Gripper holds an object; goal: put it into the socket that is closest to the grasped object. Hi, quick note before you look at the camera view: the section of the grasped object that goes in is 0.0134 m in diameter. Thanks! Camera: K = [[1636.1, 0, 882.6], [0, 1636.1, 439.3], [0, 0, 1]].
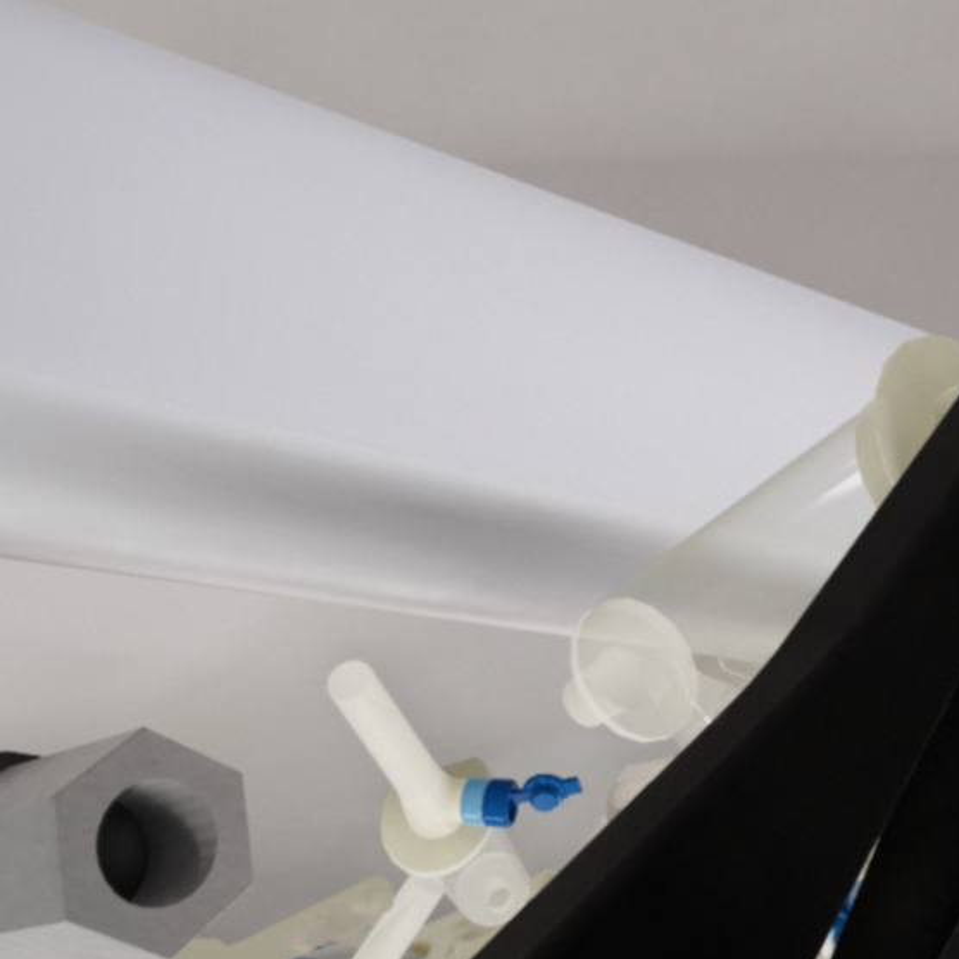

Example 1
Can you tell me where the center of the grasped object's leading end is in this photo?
(585, 701)
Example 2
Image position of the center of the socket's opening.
(158, 842)
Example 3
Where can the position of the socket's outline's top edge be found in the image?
(147, 779)
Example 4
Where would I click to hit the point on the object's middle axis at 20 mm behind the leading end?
(727, 610)
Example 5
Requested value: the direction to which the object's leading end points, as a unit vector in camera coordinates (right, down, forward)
[-0.69, 0.47, 0.56]
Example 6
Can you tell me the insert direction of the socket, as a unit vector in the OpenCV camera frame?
[-0.79, 0.26, 0.56]
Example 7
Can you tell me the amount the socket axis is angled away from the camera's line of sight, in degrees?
30°
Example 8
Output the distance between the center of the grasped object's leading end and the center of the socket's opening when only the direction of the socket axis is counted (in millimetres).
79.5 mm
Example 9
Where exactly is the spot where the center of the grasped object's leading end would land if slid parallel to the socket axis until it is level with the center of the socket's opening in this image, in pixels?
(118, 816)
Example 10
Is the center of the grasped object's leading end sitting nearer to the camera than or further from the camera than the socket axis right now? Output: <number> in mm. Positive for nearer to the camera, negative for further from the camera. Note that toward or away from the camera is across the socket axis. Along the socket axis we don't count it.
4.2
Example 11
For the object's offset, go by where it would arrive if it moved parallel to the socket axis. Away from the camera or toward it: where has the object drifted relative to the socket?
Toward it
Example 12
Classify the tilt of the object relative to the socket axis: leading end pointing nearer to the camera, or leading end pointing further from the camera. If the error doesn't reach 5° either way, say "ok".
ok
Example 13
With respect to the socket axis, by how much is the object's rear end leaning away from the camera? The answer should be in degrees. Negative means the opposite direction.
-3
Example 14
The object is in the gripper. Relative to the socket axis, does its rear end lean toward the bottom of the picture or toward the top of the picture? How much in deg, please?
Up, 13°
